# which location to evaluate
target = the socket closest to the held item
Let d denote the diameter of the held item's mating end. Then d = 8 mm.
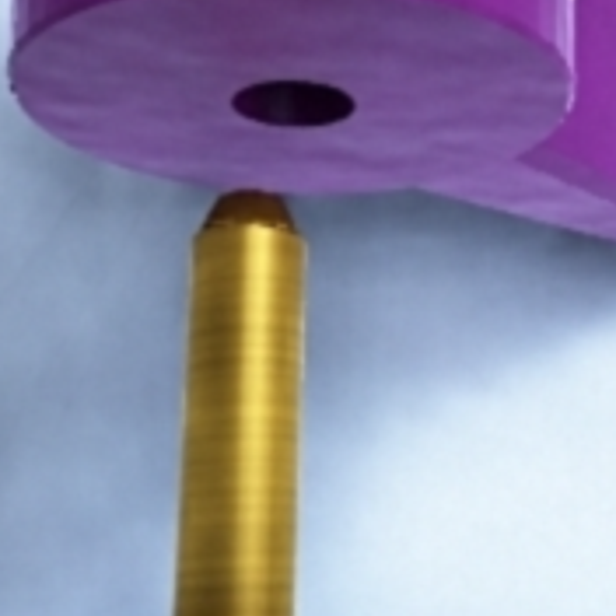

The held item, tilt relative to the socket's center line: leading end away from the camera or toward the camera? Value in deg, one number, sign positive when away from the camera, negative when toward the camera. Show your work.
If it were straight, the held item would be seen about 71° from end-on
It's seen about 70° from end-on
Its rear end leans 71 - 70 = 1° toward the camera, so its leading end points away from the camera
Final answer: 1
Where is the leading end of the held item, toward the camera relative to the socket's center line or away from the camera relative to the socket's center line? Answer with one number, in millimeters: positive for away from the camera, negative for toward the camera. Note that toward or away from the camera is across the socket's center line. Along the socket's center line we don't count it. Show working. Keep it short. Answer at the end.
Leading end at [250, 199], socket at [293, 104]
Gap along the axis ≈ 6.5 mm
Pushed straight in, it lands at [253, 112]
Its miss has a component of 9.2 px away from the camera
Scale that way ≈ 5.29 px/mm
Offset = 9.2 / 5.29 = 1.7 mm
Final answer: 1.7
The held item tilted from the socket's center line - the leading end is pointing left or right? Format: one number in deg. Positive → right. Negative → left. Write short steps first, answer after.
Leading end at [250, 199]
20 mm back along its center line: [239, 480]
If it were straight, that would be at [242, 482]
The difference has a component of 2.8 px left
At about 15.0 px/mm, that's 2.8 / 15.0 = 0.2 mm
Its rear end leans asin(0.2 / 20) = 1° that way, so its leading end points right
Final answer: 1
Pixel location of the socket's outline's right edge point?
[355, 107]
